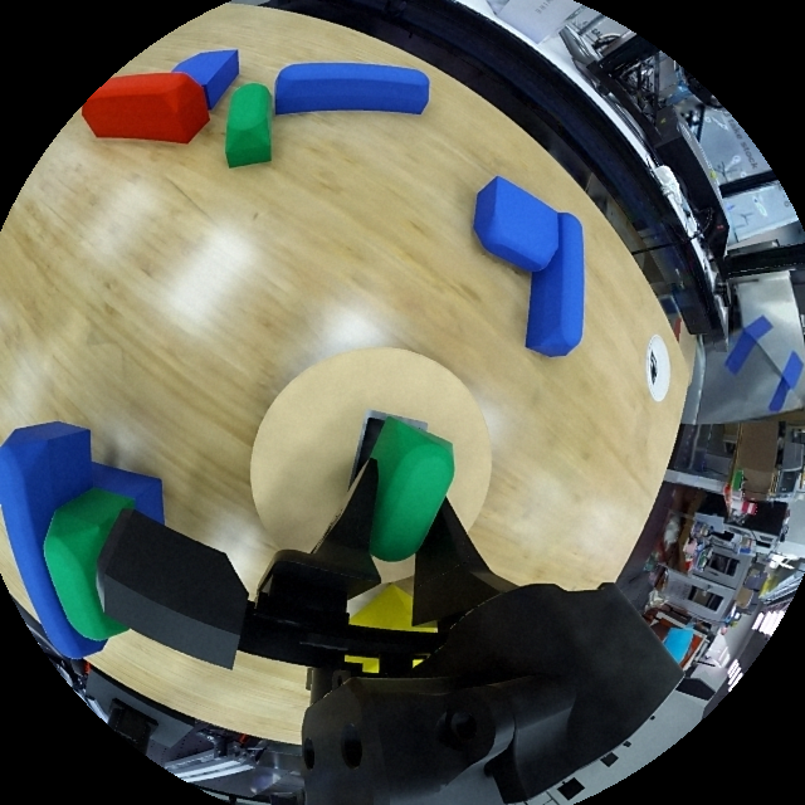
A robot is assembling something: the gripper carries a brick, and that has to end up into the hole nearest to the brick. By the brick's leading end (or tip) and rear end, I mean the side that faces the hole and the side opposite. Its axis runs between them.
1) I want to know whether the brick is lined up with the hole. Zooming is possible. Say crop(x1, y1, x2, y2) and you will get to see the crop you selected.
crop(300, 320, 520, 540)
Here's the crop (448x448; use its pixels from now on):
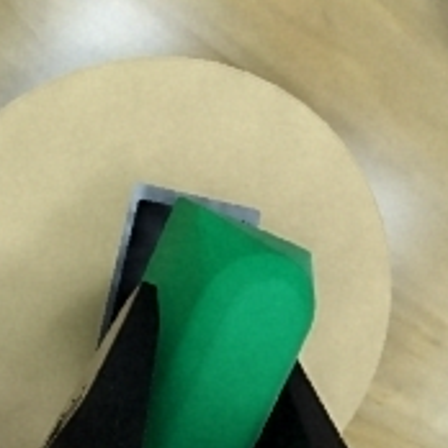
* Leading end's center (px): [183, 327]
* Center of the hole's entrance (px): [169, 325]
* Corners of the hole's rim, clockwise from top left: [138, 197], [252, 222], [198, 435], [88, 423]
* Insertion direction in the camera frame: [-0.32, -0.06, 0.95]
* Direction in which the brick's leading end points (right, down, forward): [-0.29, -0.09, 0.95]
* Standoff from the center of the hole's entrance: 8 mm
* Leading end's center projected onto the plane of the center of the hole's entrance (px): [175, 318]
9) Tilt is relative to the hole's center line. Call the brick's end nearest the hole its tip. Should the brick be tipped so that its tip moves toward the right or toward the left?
Its tip should move toward the left.
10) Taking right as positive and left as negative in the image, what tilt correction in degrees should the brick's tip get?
-1.6°
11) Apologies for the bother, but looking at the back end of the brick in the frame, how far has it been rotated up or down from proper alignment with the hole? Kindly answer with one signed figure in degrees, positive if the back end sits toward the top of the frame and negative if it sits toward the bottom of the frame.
-1.8°
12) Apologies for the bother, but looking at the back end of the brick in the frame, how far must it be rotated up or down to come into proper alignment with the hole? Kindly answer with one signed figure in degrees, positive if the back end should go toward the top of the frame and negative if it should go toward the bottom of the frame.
+1.8°
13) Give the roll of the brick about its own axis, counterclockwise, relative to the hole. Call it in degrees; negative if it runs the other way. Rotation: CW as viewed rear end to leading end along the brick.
-9.9
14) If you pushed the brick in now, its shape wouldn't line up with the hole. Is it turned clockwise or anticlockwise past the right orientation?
It's turned clockwise past it.
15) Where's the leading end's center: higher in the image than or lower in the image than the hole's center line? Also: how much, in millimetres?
Higher, 2 mm
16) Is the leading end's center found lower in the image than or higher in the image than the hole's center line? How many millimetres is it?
Higher, 2 mm
